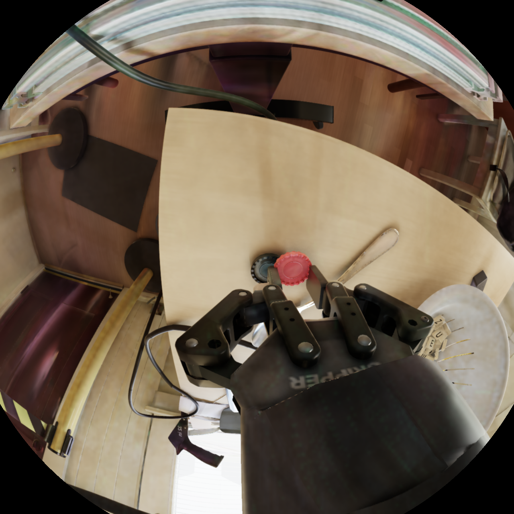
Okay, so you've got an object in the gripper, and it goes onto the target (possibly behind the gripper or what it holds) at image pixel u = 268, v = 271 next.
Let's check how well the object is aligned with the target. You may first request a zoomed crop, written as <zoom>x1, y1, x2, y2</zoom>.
<zoom>230, 190, 360, 320</zoom>
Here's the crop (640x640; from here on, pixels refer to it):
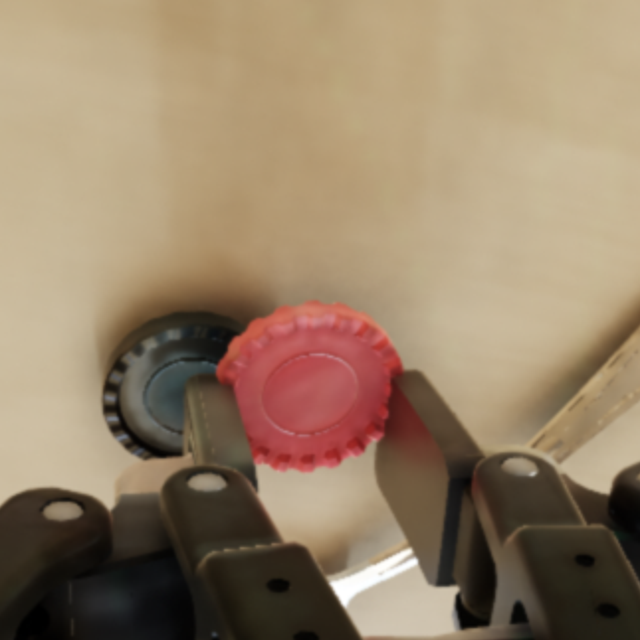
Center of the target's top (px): (191, 402)
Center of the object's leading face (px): (306, 381)
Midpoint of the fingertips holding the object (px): (303, 421)
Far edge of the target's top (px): (209, 469)
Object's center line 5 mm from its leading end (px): (312, 398)
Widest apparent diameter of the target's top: 178 px
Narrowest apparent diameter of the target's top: 146 px
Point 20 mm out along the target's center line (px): (201, 472)
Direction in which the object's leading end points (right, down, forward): [-0.05, -0.51, 0.86]
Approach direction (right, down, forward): [-0.04, -0.51, 0.86]
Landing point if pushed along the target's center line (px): (298, 357)
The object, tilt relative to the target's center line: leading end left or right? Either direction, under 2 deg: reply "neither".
neither
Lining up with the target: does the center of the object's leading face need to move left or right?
Left
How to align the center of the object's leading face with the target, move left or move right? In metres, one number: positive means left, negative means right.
0.0203
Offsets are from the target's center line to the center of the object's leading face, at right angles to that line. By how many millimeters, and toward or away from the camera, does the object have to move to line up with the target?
4.1 mm away from the camera.
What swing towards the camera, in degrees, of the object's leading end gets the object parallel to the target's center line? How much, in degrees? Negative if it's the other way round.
0
